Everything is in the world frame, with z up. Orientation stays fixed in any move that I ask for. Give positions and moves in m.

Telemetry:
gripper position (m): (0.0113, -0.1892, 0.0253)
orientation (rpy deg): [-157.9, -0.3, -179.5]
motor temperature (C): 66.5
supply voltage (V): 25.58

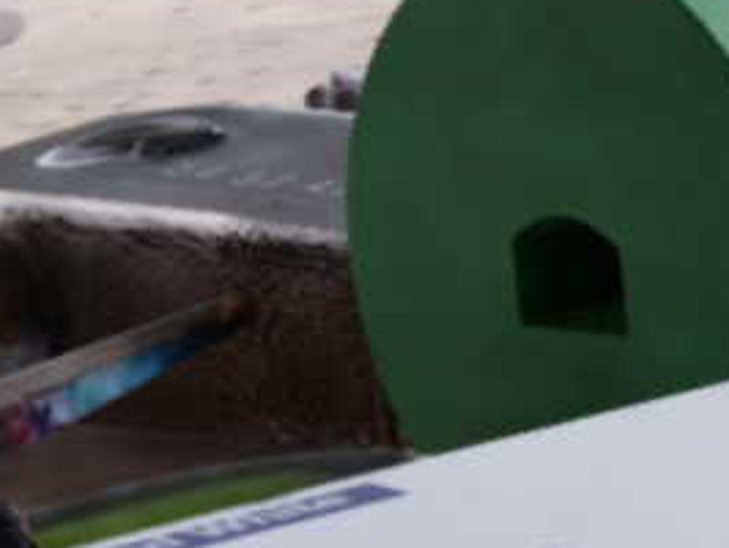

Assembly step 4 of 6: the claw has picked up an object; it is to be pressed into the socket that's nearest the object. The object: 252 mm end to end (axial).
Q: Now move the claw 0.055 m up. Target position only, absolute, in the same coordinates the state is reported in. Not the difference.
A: (0.0113, -0.1892, 0.0803)
